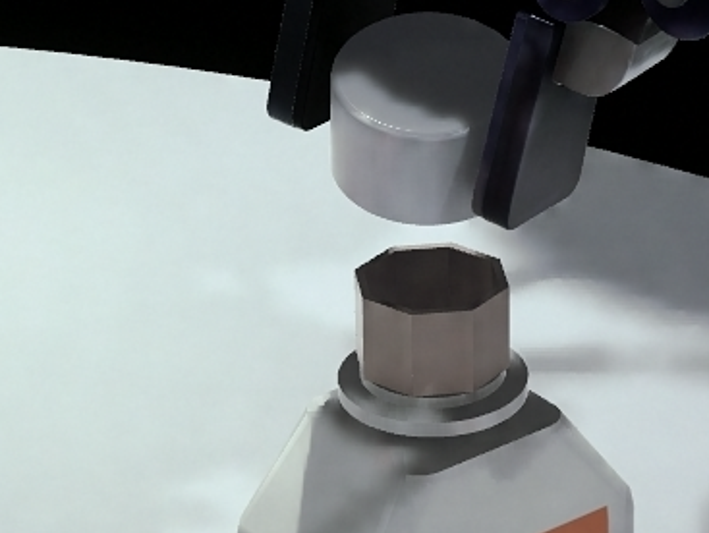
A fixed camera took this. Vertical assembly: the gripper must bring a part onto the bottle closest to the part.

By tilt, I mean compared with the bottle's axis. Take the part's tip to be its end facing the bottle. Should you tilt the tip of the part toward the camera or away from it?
toward
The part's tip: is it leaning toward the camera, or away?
away
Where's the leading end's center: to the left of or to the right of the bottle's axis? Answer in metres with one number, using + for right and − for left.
-0.0002
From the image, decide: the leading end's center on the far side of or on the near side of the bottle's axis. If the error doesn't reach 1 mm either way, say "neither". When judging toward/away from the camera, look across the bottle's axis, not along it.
neither
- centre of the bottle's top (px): [431, 277]
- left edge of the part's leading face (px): [329, 159]
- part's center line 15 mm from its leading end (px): [427, 86]
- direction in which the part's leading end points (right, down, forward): [0.03, 0.74, 0.67]
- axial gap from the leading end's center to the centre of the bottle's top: 0.0206 m
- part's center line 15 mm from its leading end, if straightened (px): [425, 72]
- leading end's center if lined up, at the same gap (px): [428, 160]
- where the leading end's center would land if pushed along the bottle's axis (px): [429, 276]
